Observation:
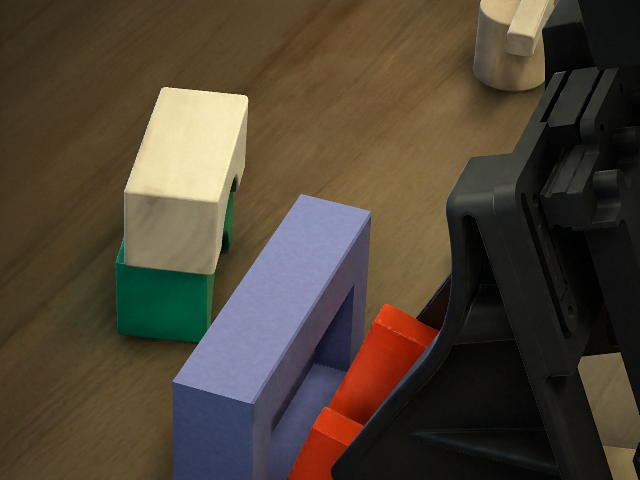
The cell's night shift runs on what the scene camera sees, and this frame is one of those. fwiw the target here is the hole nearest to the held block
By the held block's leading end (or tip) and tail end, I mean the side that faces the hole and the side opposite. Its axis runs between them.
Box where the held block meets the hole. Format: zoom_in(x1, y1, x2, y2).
zoom_in(150, 120, 510, 480)
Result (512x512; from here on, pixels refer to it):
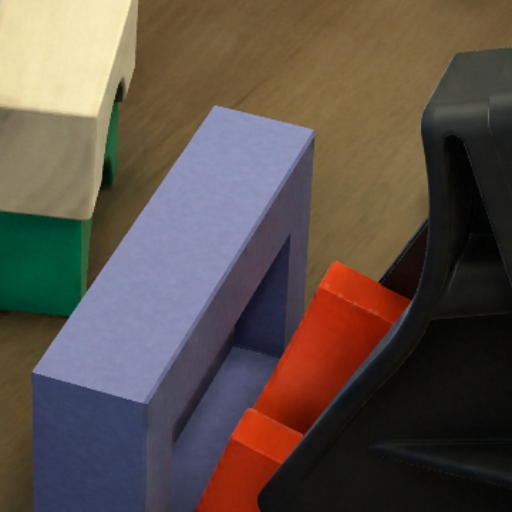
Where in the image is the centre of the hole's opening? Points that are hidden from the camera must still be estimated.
[231, 392]
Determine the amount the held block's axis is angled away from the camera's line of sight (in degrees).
88°
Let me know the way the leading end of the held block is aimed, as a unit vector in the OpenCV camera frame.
[-0.88, -0.47, 0.09]
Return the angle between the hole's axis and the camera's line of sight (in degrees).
76°
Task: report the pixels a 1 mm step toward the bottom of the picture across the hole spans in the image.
5.1
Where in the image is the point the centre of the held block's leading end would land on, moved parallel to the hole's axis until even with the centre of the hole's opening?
[231, 384]
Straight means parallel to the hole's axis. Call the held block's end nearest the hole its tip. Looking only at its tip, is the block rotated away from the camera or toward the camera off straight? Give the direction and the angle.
Toward the camera, 11°
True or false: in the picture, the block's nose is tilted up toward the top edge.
True
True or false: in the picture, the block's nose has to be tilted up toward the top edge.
False
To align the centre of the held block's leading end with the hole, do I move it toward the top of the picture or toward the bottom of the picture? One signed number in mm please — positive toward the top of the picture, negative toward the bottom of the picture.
-1.4
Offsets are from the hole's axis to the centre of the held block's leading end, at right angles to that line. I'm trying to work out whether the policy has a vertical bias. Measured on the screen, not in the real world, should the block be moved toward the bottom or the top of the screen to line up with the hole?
Bottom
